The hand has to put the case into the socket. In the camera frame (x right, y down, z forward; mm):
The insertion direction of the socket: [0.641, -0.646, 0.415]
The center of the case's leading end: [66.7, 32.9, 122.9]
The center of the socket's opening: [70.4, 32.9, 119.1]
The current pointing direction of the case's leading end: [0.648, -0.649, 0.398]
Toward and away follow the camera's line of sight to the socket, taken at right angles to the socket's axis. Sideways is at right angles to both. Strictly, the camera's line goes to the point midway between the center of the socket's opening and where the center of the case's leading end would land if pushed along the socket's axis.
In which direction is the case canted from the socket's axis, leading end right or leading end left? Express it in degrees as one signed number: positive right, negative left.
1
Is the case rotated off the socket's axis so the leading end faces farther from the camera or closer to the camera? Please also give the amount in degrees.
Closer, 1 degree
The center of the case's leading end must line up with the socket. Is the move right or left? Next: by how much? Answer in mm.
Right, 4.8 mm
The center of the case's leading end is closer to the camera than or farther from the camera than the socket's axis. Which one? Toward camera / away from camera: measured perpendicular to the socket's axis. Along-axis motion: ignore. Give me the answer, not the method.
Farther
